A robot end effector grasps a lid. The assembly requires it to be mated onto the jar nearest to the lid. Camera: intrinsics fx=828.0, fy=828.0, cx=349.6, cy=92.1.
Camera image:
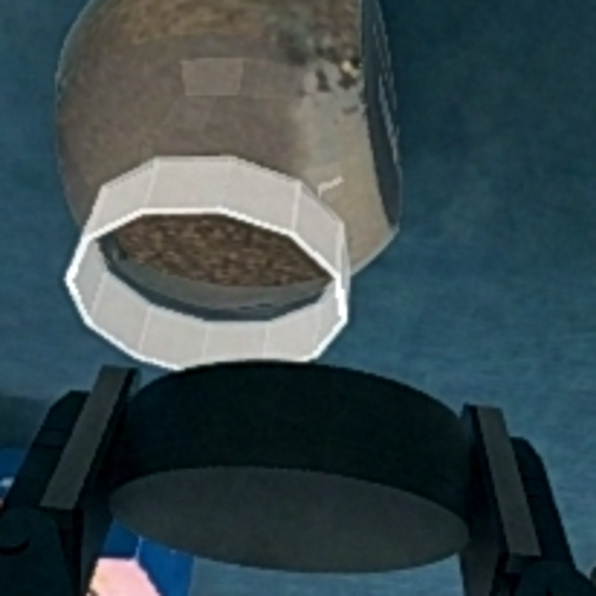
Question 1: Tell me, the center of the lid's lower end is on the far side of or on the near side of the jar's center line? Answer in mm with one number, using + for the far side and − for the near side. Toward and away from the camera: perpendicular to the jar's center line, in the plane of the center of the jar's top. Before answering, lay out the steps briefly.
Leading end at (298, 432), jar at (208, 300)
Gap along the axis ≈ 23.0 mm
Pushed straight on, it lands at (308, 330)
Its miss has a component of 16.0 px to the far side
Scale that way ≈ 2.8 px/mm
Offset = 16.0 / 2.8 = 5.7 mm
So: 5.7
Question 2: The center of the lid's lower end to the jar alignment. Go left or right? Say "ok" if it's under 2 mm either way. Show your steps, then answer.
Leading end at (298, 432), jar at (208, 300)
Gap along the axis ≈ 23.0 mm
Pushed straight on, it lands at (308, 330)
Its miss has a component of 102.9 px right
Scale that way ≈ 4.76 px/mm
Offset = 102.9 / 4.76 = 21.6 mm
So: Left
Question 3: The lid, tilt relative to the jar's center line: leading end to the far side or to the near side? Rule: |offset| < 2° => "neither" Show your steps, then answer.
If it were straight, the lid would be seen about 62° from end-on
It's seen about 70° from end-on
Its back end leans 70 - 62 = 8° to the far side, so its leading end points to the near side
So: Near side
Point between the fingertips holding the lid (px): (298, 426)
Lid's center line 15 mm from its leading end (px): (289, 516)
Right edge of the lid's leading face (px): (463, 452)
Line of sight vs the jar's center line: 55°
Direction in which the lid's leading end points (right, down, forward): [0.06, -0.74, 0.67]
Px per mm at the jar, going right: 4.8
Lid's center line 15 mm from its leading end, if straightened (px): (290, 512)
